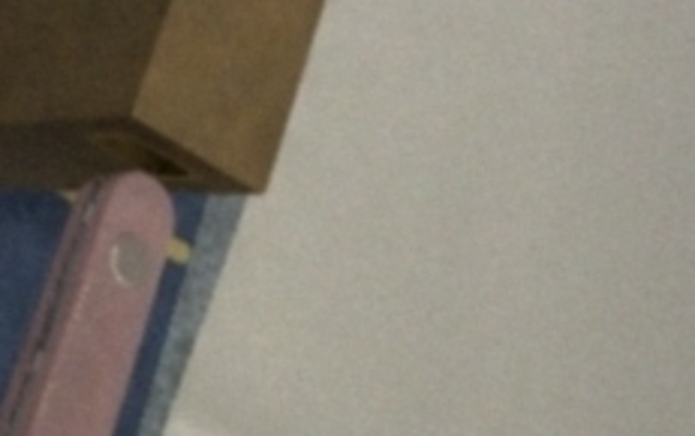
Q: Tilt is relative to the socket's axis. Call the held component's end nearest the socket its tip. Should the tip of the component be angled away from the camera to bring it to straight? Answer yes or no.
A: no
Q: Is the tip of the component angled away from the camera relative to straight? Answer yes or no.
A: yes
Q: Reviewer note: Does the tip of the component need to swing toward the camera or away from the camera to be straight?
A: The tip needs to swing 10.9° toward the camera.
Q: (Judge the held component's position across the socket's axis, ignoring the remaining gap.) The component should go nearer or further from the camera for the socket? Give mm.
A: Further, 5 mm.
